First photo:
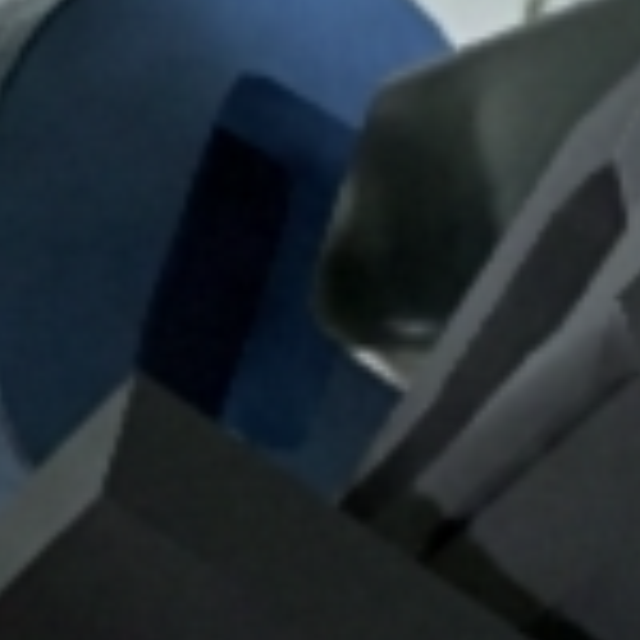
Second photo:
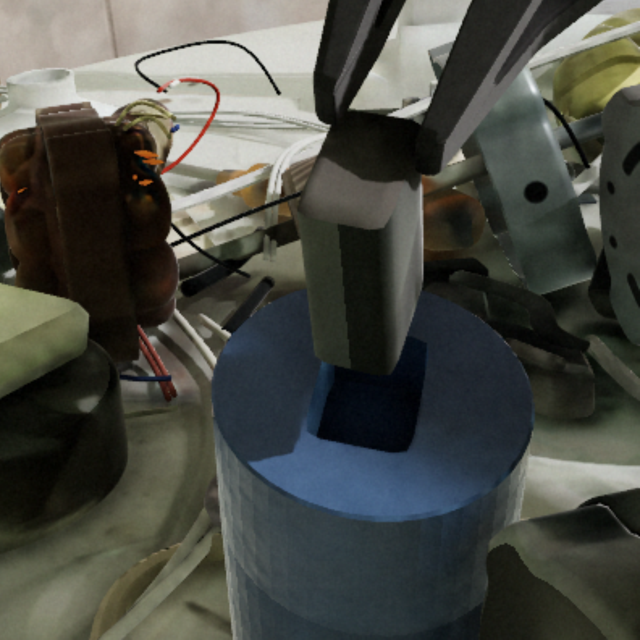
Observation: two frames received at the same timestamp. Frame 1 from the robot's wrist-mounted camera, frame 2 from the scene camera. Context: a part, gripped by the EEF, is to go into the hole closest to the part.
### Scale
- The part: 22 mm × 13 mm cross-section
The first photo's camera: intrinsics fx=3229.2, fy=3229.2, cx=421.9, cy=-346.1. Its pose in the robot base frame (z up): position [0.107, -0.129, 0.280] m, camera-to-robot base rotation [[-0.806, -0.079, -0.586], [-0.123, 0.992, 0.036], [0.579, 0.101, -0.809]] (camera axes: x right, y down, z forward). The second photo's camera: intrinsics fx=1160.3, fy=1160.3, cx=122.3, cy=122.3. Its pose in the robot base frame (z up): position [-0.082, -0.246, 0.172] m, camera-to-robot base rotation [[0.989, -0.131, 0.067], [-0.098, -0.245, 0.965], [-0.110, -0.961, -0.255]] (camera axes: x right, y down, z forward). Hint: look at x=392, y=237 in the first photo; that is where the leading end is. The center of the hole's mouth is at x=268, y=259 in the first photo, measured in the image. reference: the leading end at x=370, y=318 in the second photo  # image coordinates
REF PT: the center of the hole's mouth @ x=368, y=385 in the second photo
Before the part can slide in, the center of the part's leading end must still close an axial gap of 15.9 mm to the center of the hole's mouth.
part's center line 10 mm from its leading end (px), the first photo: x=485, y=205
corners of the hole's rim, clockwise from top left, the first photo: x=237, y=57, x=402, y=155, x=301, y=466, x=124, y=372
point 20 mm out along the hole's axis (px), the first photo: x=425, y=236
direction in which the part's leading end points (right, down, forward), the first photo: [-0.67, 0.35, 0.65]
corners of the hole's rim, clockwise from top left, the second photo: x=332, y=323, x=431, y=339, x=410, y=457, x=301, y=435
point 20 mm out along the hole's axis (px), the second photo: x=371, y=298
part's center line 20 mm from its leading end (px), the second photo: x=365, y=237
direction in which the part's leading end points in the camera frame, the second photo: [0.18, 0.72, 0.67]
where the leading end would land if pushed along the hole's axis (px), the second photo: x=368, y=387
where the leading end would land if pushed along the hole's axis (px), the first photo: x=270, y=255
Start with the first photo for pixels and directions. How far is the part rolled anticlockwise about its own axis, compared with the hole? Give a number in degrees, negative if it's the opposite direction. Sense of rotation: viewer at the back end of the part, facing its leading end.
-6
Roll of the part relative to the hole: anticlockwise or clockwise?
clockwise
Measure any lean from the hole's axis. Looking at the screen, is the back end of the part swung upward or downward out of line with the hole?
upward
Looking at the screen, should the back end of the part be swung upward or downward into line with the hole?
downward
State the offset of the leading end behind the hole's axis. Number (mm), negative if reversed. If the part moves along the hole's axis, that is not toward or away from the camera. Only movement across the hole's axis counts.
0.2
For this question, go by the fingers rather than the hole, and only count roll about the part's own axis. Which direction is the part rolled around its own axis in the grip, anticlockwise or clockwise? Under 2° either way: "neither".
anticlockwise
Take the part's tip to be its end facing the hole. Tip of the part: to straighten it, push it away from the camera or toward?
Away
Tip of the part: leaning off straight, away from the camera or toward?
Toward
